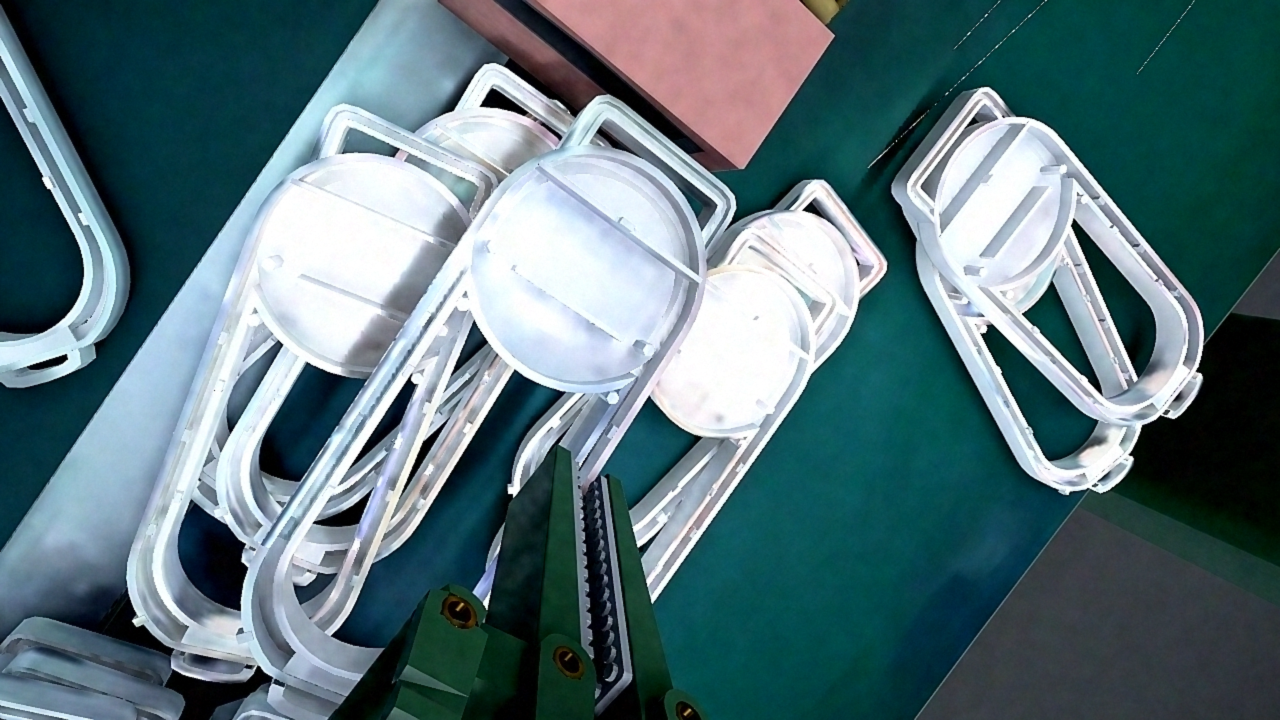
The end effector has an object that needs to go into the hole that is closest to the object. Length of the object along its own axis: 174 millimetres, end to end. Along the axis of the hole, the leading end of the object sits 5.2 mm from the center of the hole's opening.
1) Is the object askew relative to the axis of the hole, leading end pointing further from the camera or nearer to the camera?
further
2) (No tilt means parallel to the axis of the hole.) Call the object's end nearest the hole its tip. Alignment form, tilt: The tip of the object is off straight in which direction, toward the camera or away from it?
The tip is off straight by 5° away from the camera.
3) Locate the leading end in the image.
[669, 147]
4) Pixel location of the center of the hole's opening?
[584, 61]
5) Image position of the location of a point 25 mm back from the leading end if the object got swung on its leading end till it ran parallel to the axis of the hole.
[616, 225]
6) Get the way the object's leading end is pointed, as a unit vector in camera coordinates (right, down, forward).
[0.54, -0.84, 0.03]
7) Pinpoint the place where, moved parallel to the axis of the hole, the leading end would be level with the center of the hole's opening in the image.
[680, 131]
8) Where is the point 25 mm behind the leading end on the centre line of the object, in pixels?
[618, 225]
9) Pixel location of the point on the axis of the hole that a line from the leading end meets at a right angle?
[573, 78]
